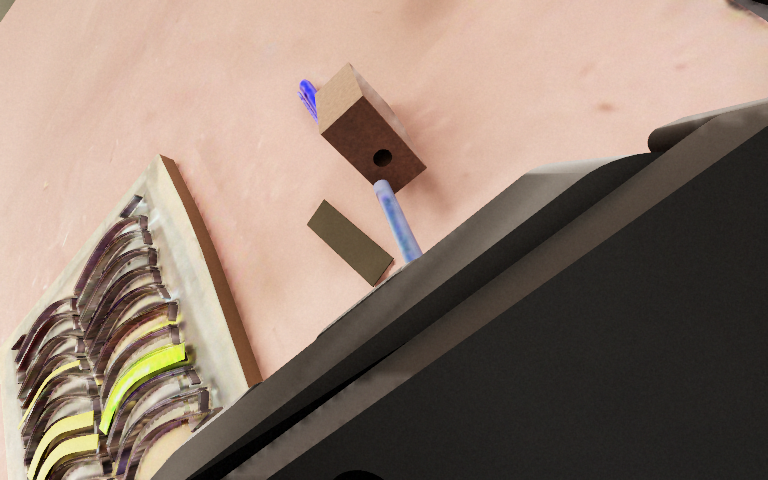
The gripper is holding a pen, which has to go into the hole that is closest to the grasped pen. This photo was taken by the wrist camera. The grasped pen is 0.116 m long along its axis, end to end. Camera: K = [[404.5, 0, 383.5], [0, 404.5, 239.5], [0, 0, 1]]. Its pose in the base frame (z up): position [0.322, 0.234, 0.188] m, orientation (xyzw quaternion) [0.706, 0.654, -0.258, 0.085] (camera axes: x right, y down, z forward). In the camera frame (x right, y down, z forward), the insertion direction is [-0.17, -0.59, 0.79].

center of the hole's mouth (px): x=382, y=158
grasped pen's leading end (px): x=381, y=186
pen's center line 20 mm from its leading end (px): x=394, y=215
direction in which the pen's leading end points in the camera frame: [-0.29, -0.69, 0.66]
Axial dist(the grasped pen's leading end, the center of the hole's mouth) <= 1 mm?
no
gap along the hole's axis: 5 mm
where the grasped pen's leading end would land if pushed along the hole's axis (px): x=379, y=180
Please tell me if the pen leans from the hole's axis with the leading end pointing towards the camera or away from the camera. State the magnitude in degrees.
11° towards
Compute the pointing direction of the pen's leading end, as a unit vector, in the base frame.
[-0.84, -0.47, -0.28]
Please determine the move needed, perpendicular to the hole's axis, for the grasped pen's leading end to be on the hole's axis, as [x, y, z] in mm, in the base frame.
[-7.1, 5.6, 6.7]
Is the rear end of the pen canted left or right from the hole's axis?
right
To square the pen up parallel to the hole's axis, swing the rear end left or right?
left
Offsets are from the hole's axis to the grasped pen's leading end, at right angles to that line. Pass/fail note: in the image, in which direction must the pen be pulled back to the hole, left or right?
Right
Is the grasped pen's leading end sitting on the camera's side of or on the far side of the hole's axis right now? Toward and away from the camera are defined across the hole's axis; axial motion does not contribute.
far side
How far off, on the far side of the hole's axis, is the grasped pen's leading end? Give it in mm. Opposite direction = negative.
+10
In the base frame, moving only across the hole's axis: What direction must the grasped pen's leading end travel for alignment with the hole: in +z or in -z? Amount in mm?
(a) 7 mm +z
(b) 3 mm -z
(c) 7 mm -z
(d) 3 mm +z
a
